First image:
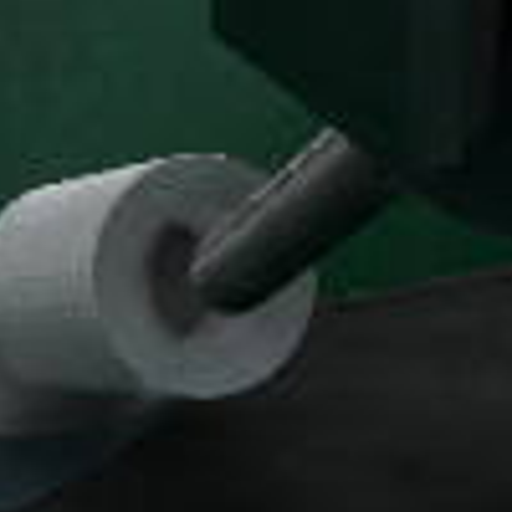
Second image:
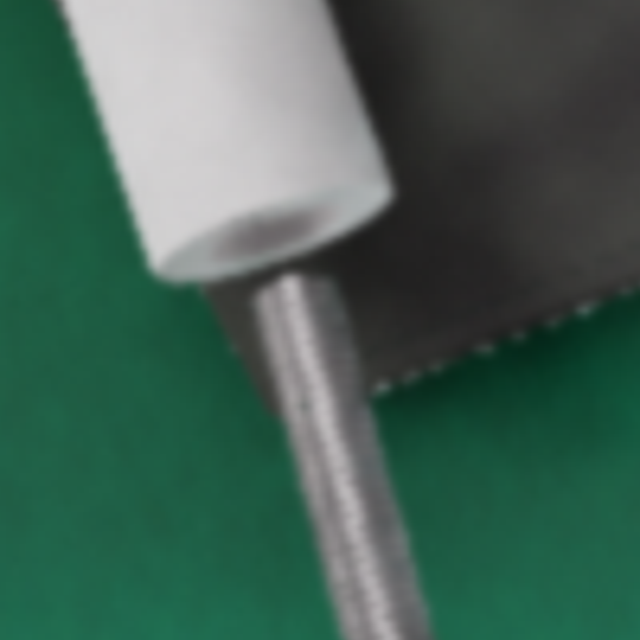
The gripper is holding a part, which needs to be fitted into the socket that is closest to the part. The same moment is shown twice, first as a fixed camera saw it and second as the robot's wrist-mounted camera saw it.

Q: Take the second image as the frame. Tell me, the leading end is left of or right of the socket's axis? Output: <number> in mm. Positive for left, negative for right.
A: 0.0

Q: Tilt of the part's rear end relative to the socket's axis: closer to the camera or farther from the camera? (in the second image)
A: closer

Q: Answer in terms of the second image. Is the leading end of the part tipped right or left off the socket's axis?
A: right
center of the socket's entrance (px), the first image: x=205, y=276
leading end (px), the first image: x=231, y=274
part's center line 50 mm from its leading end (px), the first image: x=473, y=71
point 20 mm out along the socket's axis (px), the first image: x=296, y=267
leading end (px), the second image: x=295, y=295
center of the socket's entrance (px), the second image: x=274, y=234
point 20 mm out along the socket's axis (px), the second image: x=346, y=435
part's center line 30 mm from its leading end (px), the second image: x=376, y=595
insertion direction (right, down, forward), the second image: [-0.36, -0.92, 0.14]
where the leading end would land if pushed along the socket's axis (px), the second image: x=274, y=234
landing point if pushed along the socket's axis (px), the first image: x=205, y=276

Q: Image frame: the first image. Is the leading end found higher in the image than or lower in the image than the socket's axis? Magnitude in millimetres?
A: 0.0 mm

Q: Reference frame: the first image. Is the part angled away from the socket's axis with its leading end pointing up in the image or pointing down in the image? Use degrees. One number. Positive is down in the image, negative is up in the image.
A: +15

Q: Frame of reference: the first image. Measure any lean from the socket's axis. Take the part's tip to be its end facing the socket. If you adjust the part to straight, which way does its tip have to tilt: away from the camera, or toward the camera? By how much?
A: Toward the camera, 2 degrees
